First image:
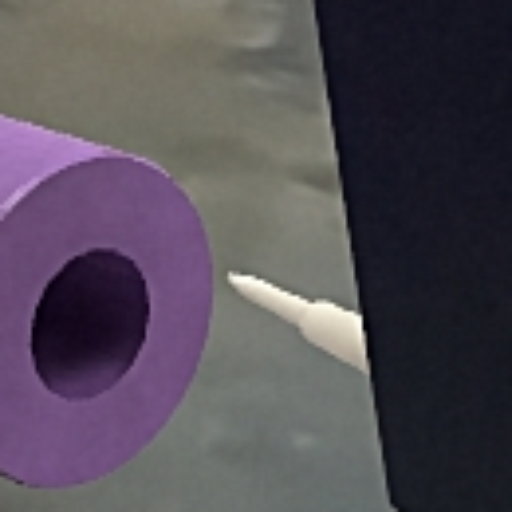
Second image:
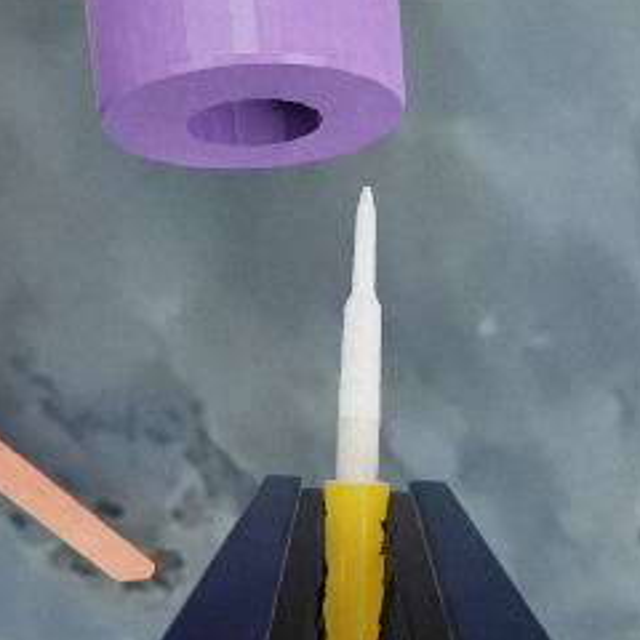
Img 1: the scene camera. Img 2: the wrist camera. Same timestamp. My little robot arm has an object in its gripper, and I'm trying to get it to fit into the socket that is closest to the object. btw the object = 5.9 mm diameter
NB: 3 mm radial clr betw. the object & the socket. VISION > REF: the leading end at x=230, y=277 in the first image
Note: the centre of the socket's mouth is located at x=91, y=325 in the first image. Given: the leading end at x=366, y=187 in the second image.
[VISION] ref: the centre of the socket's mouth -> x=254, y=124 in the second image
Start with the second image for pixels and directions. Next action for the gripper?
Swing the object's rear end 7° right, pivoting on its leading end. Shift the object 9.4 mm left. Then push it straight in.
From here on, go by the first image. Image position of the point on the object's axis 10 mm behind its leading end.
x=317, y=321
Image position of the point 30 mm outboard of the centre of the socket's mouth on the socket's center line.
x=393, y=440
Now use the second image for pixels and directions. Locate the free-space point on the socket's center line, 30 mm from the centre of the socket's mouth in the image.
x=286, y=467
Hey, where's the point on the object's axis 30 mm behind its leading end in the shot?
x=355, y=524
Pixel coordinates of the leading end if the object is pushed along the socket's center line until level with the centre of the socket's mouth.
x=361, y=115
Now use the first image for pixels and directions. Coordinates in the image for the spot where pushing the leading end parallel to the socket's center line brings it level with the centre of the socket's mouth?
x=175, y=259
